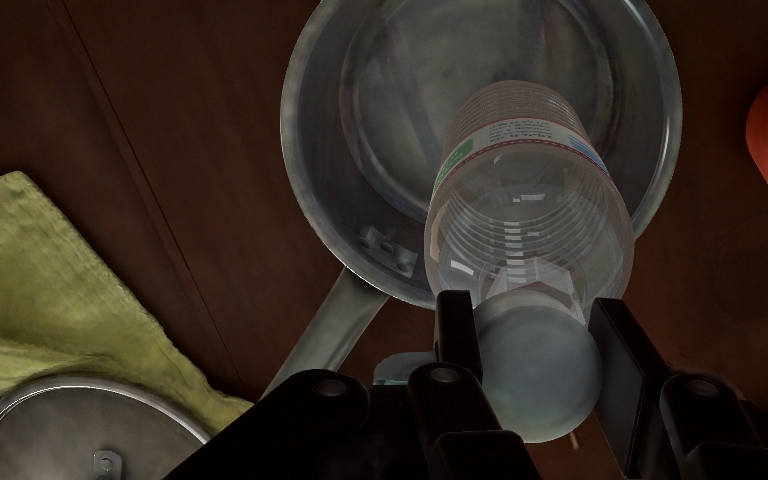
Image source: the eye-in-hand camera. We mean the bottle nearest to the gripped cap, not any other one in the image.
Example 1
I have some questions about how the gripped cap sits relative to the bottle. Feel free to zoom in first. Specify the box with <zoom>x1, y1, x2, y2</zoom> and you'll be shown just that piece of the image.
<zoom>380, 190, 670, 480</zoom>
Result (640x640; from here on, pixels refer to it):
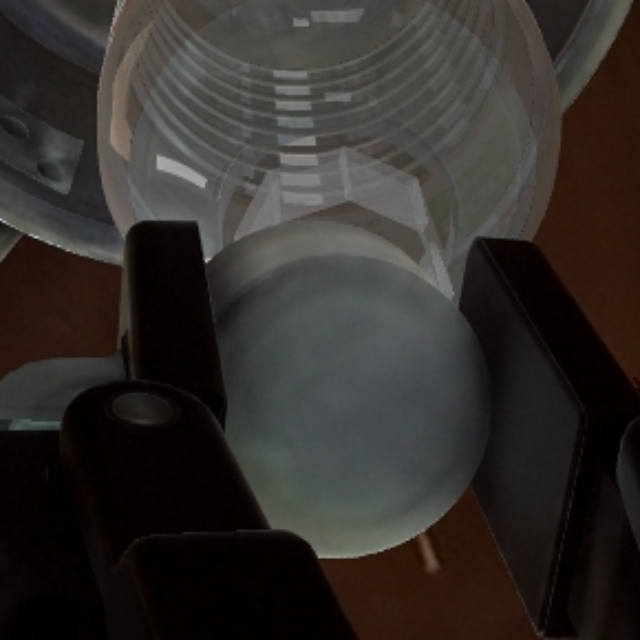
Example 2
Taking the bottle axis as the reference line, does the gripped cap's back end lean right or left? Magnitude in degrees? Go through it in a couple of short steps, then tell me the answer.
Leading end at (308, 363)
10 mm back along its center line: (325, 391)
If it were straight, that would be at (312, 413)
The difference has a component of 15.5 px right
At about 10.48 px/mm, that's 15.5 / 10.48 = 1.5 mm
Its back end leans asin(1.5 / 10) = 9° that way, so its leading end points left
=> Right, 9 degrees
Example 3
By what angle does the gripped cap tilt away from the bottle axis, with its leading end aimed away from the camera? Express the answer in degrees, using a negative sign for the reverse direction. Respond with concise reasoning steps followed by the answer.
Leading end at (308, 363)
10 mm back along its center line: (325, 391)
If it were straight, that would be at (312, 413)
The difference has a component of 19.6 px toward the camera
At about 9.08 px/mm, that's 19.6 / 9.08 = 2.2 mm
Its back end leans asin(2.2 / 10) = 13° that way, so its leading end points away from the camera
=> 13
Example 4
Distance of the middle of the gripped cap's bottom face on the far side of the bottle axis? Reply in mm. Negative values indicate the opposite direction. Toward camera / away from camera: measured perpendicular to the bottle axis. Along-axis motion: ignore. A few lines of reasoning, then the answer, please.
Leading end at (308, 363), bottle at (343, 289)
Gap along the axis ≈ 21.2 mm
Pushed straight on, it lands at (301, 271)
Its miss has a component of 20.3 px toward the camera
Scale that way ≈ 7.91 px/mm
Offset = 20.3 / 7.91 = 2.6 mm
=> -2.6
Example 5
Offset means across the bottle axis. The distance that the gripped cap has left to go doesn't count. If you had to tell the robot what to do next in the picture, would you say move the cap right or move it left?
I'd say move it right.
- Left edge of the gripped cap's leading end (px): (162, 379)
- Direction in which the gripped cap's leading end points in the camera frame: [0.01, -0.12, 0.99]
